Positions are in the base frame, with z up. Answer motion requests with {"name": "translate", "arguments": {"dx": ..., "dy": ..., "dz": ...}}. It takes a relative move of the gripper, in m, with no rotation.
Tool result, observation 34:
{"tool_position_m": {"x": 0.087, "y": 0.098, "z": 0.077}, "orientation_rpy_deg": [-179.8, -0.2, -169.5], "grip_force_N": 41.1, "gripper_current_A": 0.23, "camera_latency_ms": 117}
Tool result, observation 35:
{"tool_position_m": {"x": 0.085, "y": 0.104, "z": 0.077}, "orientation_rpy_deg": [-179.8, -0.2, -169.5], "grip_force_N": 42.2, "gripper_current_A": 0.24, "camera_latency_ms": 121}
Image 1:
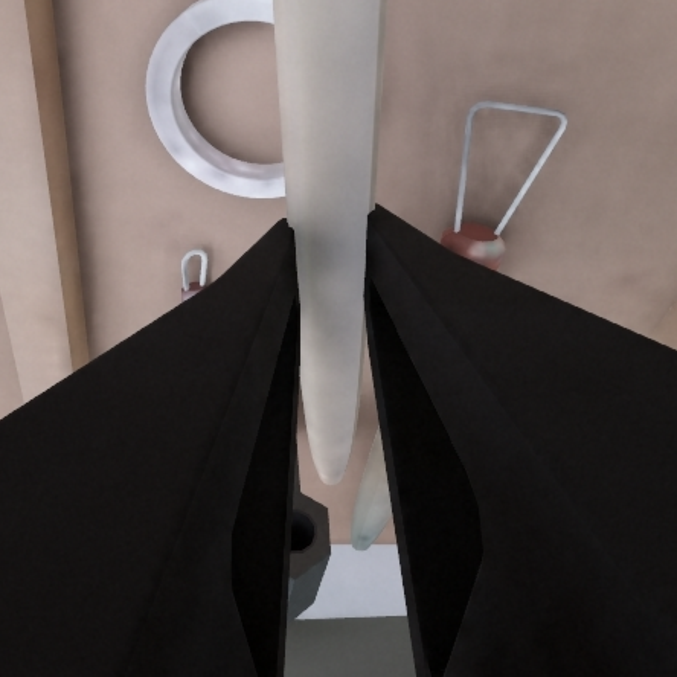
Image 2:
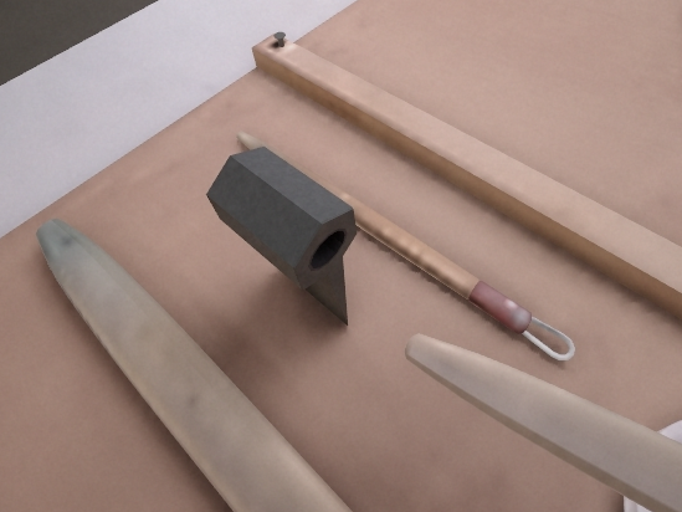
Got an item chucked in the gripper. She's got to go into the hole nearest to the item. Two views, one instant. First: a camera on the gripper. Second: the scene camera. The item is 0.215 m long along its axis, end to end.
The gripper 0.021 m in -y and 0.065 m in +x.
{"name": "translate", "arguments": {"dx": 0.065, "dy": -0.021, "dz": 0.000}}
